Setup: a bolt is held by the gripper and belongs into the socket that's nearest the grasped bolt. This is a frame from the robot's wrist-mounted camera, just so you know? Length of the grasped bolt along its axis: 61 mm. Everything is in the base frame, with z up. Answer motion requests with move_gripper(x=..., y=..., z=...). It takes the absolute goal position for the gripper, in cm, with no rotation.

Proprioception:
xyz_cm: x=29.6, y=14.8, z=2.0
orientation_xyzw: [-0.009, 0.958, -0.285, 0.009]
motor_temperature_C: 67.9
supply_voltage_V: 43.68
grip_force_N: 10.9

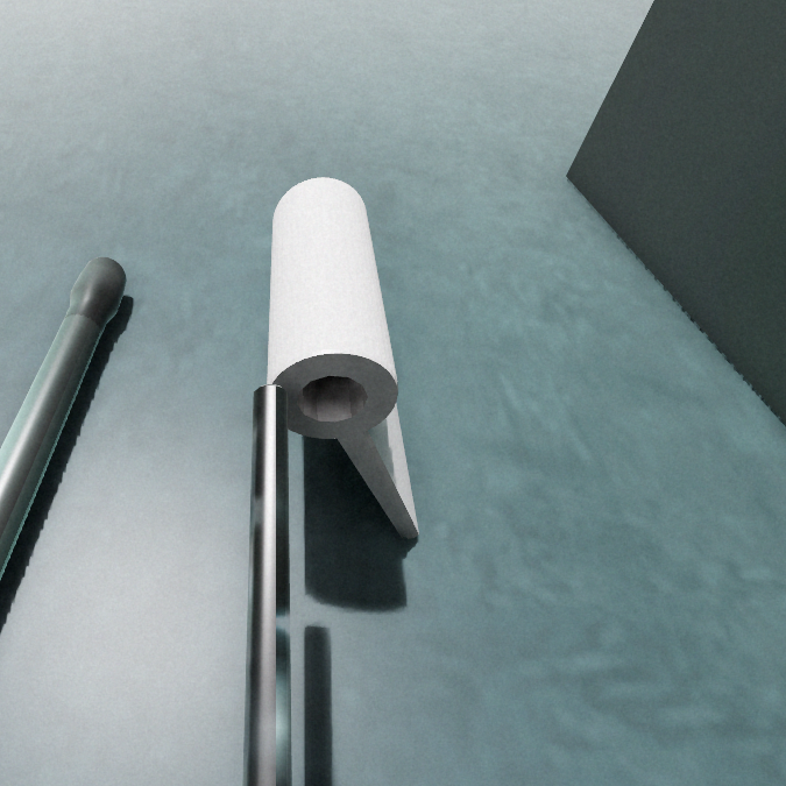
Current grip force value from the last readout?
10.9 N
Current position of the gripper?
x=29.6, y=14.8, z=2.0
